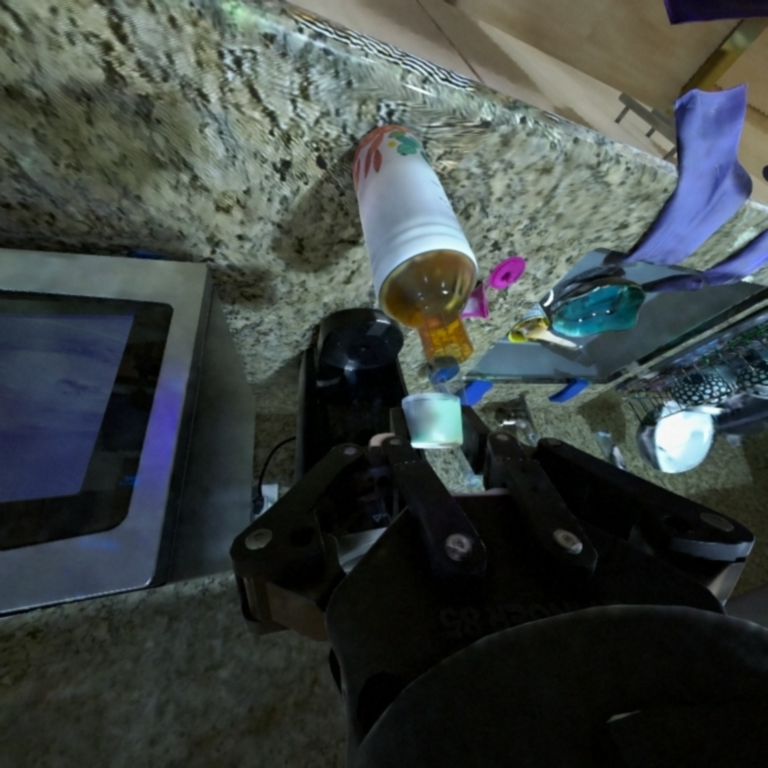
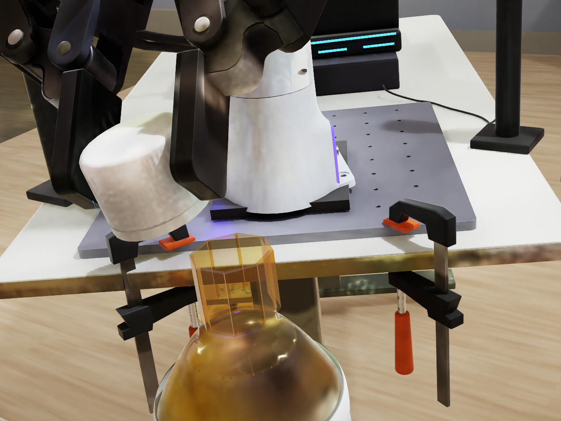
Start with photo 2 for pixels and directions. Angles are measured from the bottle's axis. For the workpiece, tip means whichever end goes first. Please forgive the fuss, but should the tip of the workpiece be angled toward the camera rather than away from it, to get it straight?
Yes
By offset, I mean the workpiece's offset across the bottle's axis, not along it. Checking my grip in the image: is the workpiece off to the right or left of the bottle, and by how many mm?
Left, 18 mm
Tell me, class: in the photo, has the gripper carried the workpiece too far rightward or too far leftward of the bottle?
It has carried it too far leftward.
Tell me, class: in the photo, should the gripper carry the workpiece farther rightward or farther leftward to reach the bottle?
It should carry it farther rightward.
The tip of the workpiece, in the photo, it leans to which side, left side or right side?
right
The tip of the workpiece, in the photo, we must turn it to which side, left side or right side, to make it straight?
left
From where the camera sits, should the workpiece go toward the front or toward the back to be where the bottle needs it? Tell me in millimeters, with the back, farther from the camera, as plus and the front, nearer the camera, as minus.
+4 mm
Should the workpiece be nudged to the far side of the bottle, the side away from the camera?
Yes
